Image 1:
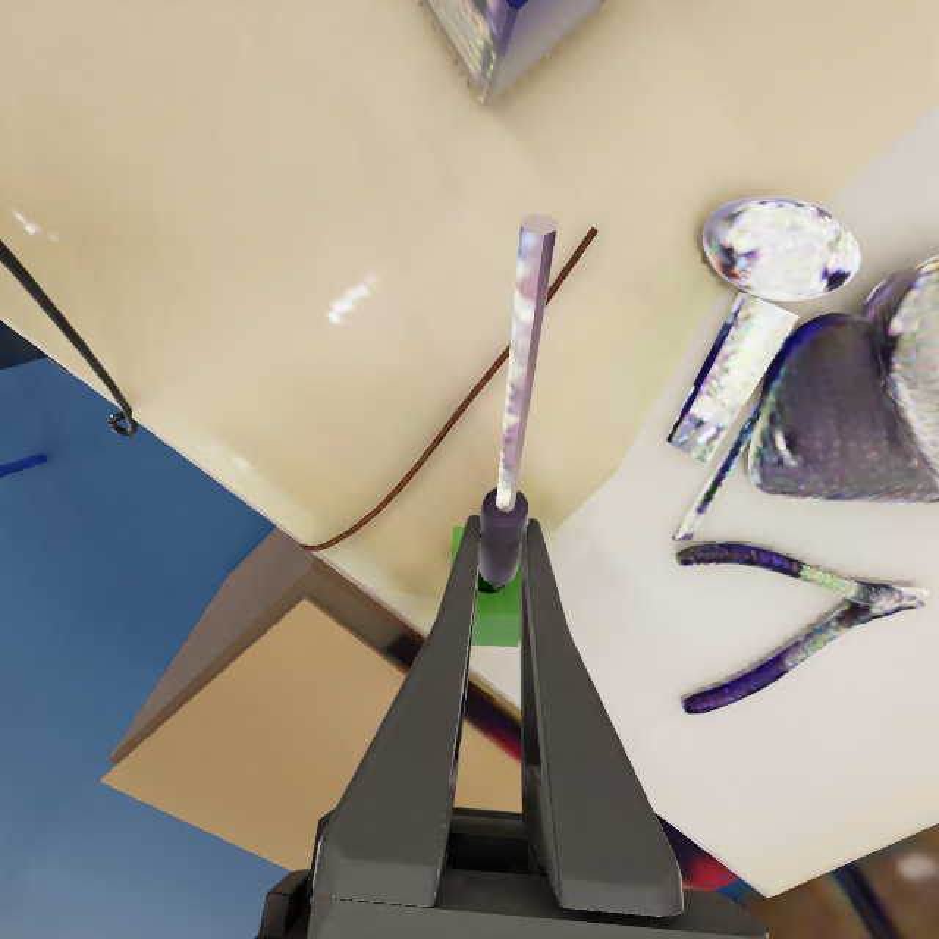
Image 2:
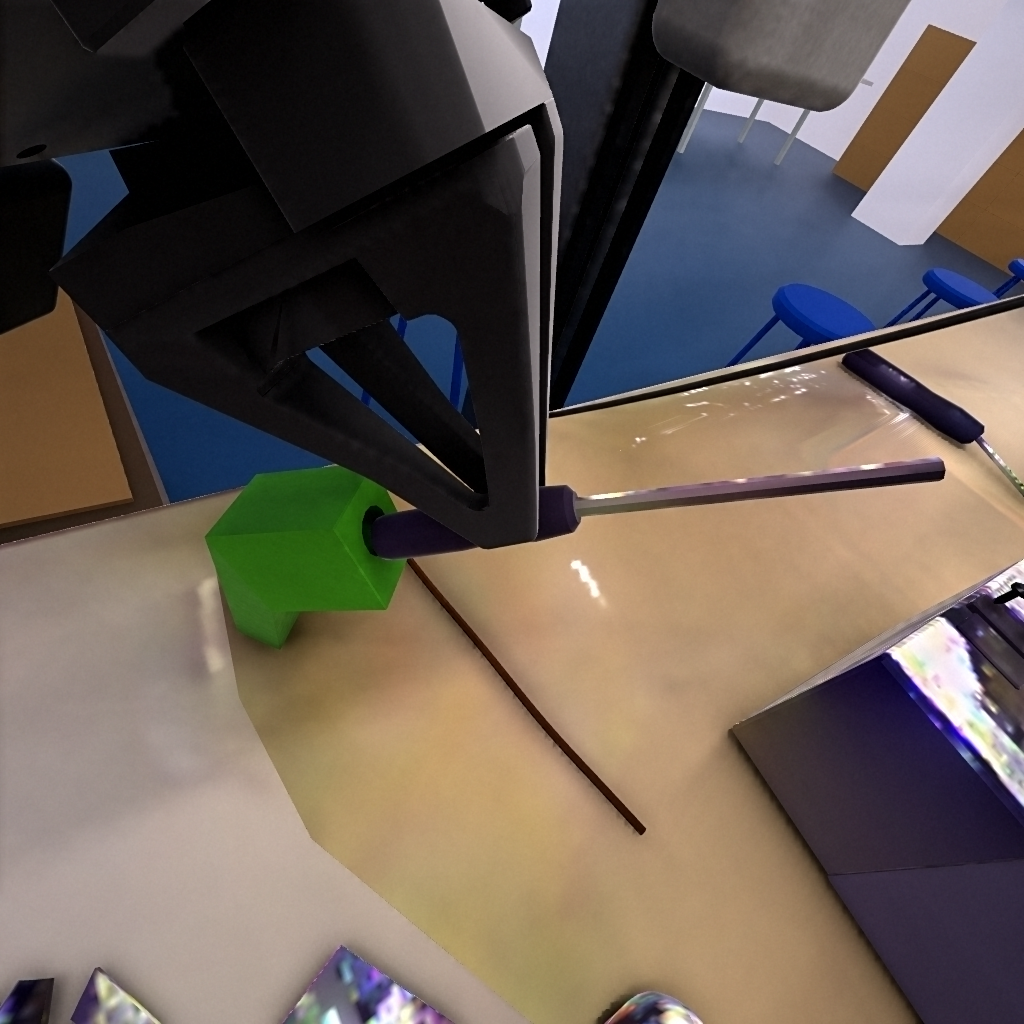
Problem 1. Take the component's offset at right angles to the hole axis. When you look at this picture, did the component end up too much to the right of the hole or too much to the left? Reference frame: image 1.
right
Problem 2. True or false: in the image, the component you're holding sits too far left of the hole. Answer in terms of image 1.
False
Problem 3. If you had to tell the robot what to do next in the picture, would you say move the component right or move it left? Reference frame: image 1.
I'd say move it left.
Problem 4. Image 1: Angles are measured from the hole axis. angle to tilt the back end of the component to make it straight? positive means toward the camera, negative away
-5°
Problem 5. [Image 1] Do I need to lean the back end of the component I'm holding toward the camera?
No.
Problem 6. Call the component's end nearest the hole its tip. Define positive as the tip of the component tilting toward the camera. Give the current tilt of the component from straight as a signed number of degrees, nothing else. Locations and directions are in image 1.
-5
